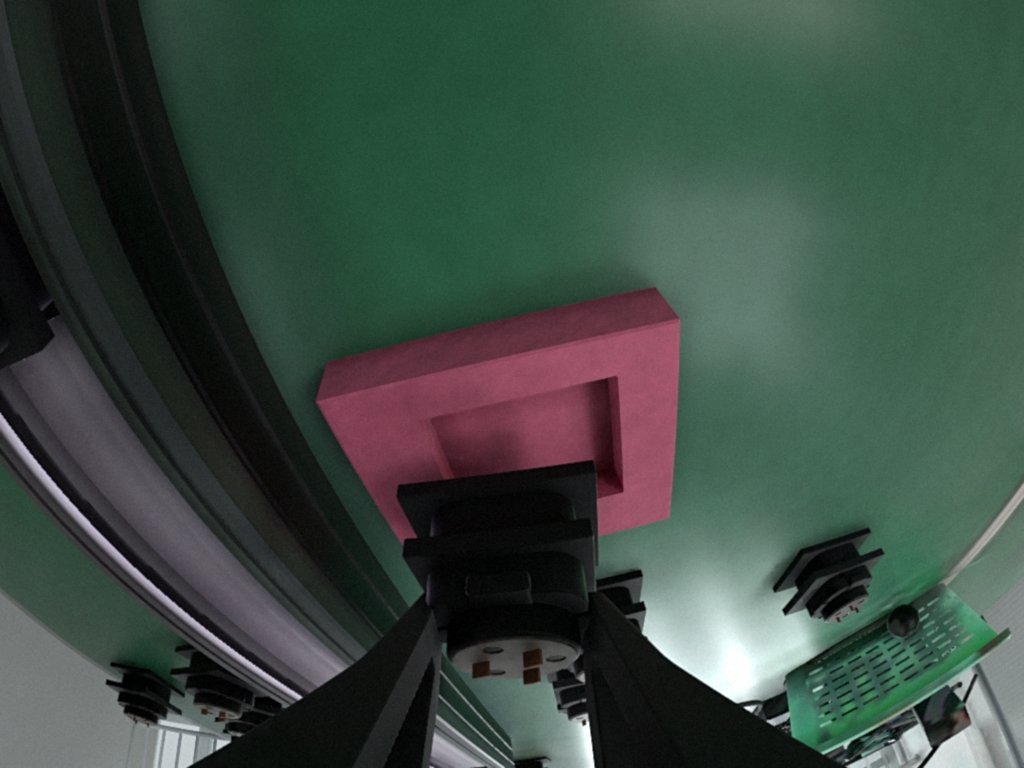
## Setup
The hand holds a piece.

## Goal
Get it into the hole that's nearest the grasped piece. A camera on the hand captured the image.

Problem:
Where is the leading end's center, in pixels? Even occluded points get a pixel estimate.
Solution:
[507, 525]

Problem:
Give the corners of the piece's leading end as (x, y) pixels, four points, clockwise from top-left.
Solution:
[397, 483], [593, 458], [597, 554], [442, 572]

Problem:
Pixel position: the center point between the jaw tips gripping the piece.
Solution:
[512, 612]

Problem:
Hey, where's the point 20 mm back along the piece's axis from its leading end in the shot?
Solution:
[511, 596]

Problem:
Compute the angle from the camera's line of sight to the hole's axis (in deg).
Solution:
48

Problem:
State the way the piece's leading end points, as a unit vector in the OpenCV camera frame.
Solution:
[-0.05, -0.63, 0.78]

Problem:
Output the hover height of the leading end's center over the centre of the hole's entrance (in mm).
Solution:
11.6

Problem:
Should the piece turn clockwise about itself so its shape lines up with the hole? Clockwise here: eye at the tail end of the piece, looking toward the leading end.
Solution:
no

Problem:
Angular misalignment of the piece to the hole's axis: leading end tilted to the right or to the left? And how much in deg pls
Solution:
4° right

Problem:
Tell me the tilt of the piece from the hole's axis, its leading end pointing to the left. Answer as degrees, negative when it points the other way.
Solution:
-4

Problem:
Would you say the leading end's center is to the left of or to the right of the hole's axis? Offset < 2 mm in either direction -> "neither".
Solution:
left

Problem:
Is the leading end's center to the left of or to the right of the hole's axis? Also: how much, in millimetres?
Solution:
8.9 mm left

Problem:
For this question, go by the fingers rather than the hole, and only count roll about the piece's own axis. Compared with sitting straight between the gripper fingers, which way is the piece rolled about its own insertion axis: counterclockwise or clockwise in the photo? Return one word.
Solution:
counterclockwise

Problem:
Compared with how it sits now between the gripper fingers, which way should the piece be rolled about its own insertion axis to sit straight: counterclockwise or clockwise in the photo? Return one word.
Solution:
clockwise

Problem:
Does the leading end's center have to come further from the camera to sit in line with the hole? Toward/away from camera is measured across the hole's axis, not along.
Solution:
no
